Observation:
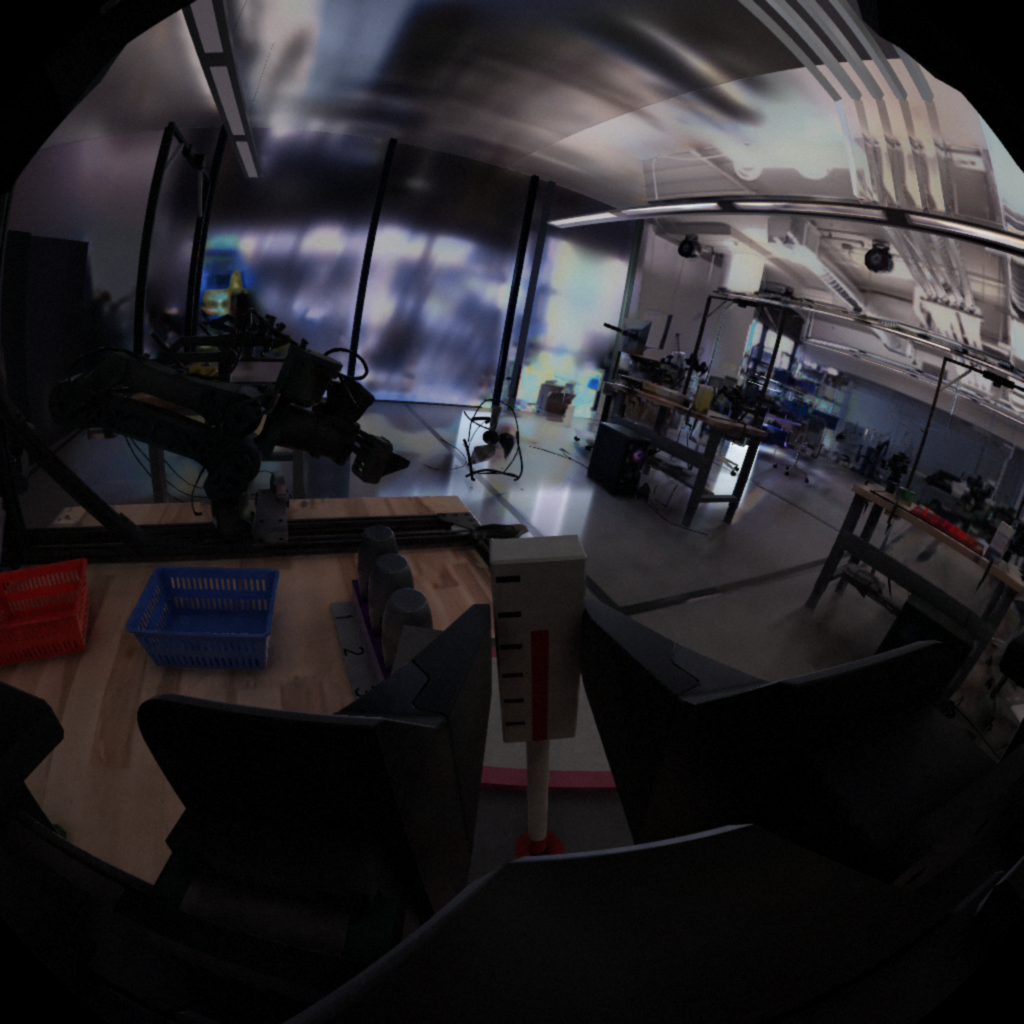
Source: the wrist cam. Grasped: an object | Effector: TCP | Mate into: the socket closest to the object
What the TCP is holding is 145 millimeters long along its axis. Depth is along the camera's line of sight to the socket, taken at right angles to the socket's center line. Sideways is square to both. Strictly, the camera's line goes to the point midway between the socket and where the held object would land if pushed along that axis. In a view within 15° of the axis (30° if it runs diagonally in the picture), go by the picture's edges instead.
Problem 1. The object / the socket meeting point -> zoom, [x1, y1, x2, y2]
[500, 800, 600, 900]
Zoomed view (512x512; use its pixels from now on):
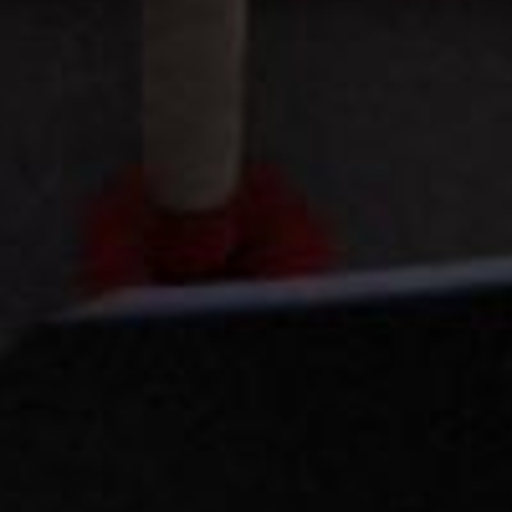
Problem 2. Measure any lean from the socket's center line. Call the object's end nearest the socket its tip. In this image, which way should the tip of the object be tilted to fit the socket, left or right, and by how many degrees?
Left, 12 degrees
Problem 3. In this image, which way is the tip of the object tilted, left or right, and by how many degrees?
Right, 12 degrees
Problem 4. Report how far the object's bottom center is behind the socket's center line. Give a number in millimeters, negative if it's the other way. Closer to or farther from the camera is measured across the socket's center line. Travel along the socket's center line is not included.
-4
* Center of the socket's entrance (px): x=203, y=253
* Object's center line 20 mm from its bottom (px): x=192, y=157
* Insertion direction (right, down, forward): [-0.18, 0.90, 0.40]
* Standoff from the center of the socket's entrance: 7 mm
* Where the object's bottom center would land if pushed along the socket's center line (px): x=172, y=285
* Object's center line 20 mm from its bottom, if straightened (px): x=250, y=163
